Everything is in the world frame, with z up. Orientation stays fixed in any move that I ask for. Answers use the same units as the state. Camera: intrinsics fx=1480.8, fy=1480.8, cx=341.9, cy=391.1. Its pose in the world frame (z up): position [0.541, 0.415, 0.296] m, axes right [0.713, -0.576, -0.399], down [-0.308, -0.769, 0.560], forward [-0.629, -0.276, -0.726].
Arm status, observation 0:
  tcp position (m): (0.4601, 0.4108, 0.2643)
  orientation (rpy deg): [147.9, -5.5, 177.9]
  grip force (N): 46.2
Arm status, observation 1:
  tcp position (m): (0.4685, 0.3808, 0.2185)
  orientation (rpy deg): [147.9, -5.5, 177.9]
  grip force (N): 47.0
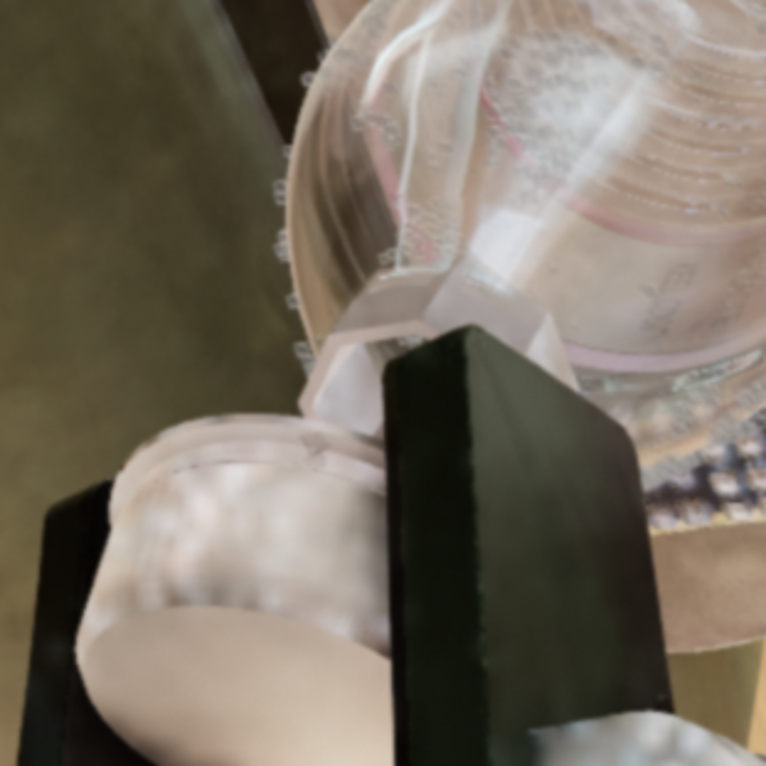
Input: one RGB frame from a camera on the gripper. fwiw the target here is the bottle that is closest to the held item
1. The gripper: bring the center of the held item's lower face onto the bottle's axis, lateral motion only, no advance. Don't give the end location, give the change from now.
(-0.0106, -0.0078, 0.0000)
